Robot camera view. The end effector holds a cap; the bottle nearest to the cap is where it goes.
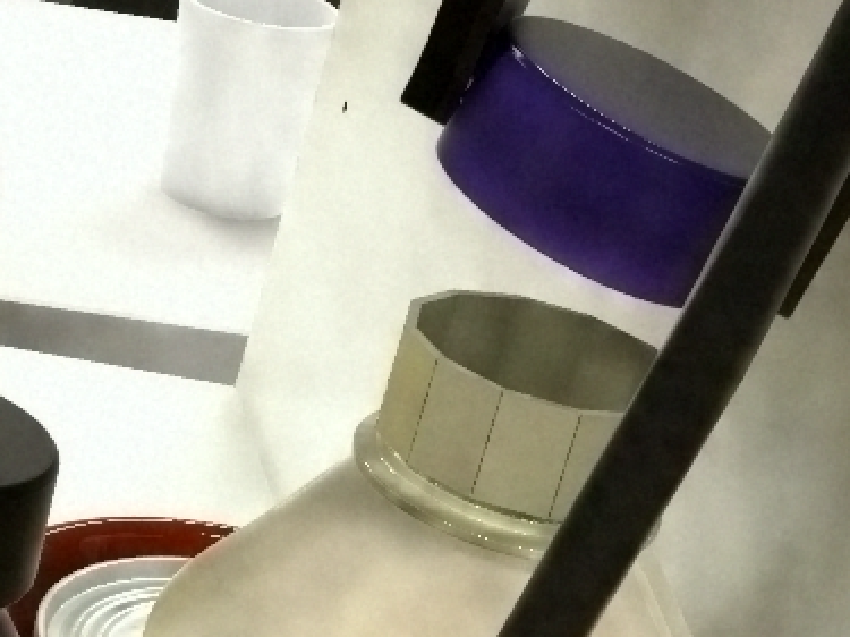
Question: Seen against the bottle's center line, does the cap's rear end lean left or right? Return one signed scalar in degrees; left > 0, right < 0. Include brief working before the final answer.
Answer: Leading end at (585, 222)
10 mm back along its center line: (624, 152)
If it were straight, that would be at (608, 146)
The difference has a component of 16.6 px right
At about 8.4 px/mm, that's 16.6 / 8.4 = 2.0 mm
Its rear end leans asin(2.0 / 10) = 12° that way, so its leading end points left
Answer: -12

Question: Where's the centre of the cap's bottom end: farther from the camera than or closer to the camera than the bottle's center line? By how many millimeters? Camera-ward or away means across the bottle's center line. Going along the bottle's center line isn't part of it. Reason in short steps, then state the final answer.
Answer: Leading end at (585, 222), bottle at (548, 351)
Gap along the axis ≈ 15.6 mm
Pushed straight on, it lands at (549, 339)
Its miss has a component of 12.1 px farther from the camera
Scale that way ≈ 2.7 px/mm
Offset = 12.1 / 2.7 = 4.5 mm
Answer: farther, 4.5 mm
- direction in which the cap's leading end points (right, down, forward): [-0.42, 0.83, 0.37]
